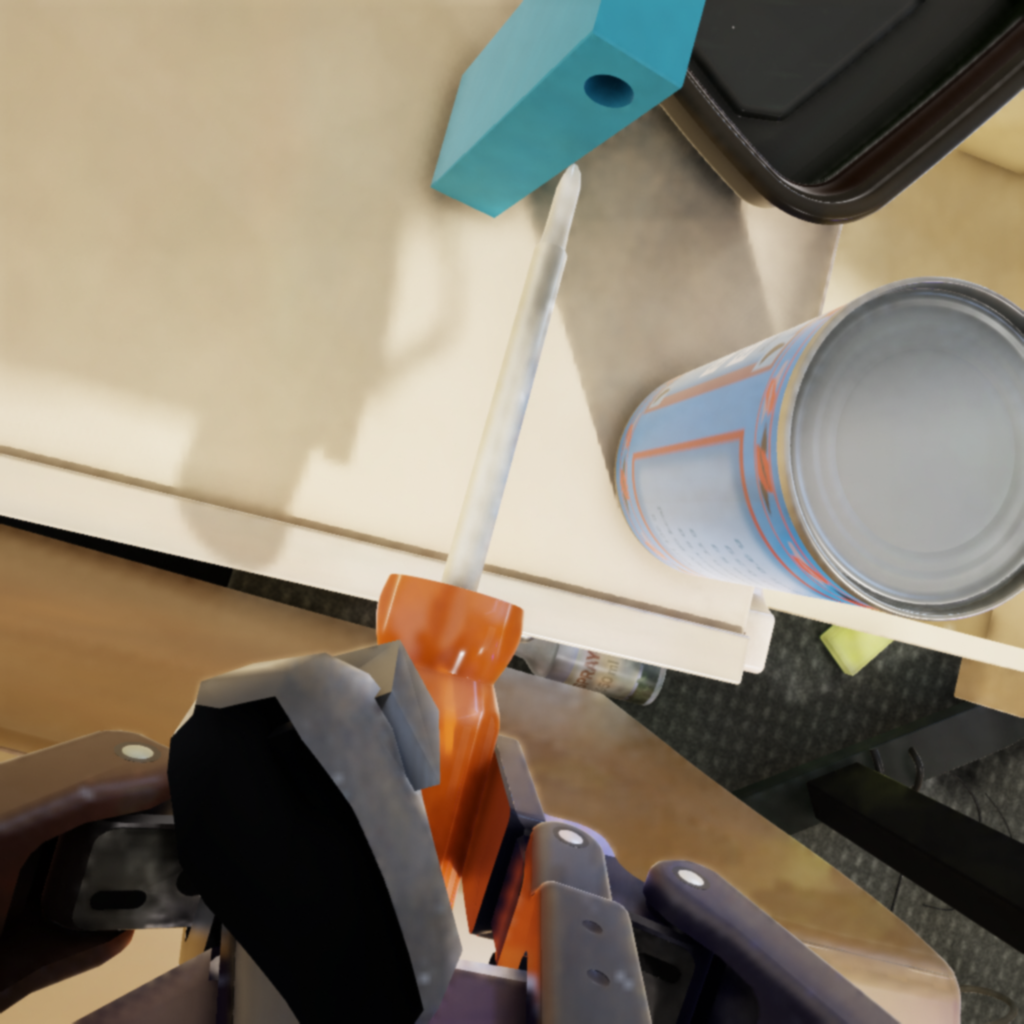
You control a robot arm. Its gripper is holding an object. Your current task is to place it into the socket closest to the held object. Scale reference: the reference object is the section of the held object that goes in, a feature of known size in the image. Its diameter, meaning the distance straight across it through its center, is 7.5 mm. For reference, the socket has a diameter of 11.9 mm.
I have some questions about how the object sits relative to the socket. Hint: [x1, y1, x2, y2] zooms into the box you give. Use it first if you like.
[420, 0, 790, 370]
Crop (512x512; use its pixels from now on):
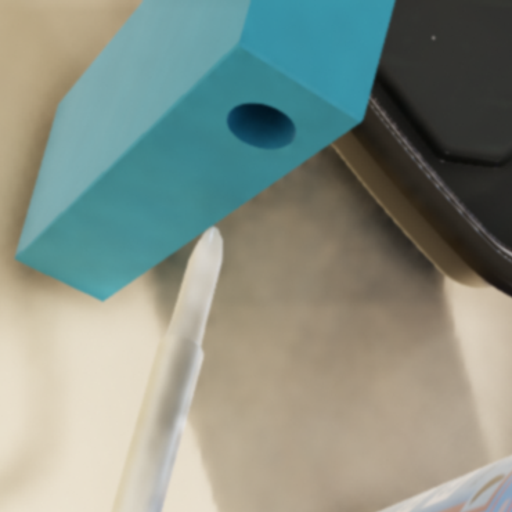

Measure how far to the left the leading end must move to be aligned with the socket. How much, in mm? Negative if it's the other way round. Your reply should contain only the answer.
-3.0

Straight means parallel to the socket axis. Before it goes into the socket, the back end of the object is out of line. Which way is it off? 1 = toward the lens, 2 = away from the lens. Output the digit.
1

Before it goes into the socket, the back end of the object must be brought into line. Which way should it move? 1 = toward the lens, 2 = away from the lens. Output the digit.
2

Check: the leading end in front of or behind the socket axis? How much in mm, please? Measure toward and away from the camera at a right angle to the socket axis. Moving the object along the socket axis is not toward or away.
In front, 3.2 mm

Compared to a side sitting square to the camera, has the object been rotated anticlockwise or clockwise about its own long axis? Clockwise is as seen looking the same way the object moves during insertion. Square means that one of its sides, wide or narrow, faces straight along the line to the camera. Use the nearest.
Clockwise
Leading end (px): [214, 228]
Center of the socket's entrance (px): [261, 126]
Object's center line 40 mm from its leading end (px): [153, 450]
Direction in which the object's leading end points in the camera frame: [0.25, -0.95, 0.20]
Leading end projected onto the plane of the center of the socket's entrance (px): [246, 110]
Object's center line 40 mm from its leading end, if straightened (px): [149, 462]
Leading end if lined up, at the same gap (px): [229, 243]
